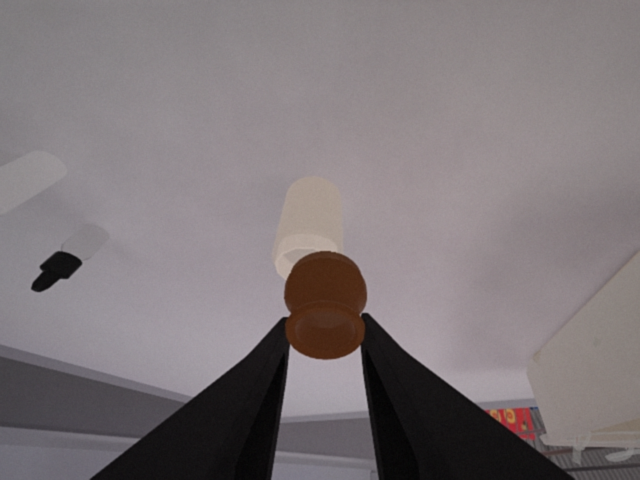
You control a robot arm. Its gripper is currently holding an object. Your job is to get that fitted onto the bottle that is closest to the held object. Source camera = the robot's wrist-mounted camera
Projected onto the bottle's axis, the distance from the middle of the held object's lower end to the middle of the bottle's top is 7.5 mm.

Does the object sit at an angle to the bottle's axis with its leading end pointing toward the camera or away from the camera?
Away
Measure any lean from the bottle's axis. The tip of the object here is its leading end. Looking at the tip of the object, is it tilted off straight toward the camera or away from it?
Away
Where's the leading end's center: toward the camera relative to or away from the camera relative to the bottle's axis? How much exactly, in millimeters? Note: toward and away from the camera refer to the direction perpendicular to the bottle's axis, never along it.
1 mm away
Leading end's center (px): (325, 281)
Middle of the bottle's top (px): (306, 268)
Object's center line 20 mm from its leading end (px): (325, 310)
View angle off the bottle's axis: 52 deg
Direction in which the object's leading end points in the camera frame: [0.03, -0.49, 0.87]
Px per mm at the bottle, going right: 1.8
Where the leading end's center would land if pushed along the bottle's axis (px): (325, 270)
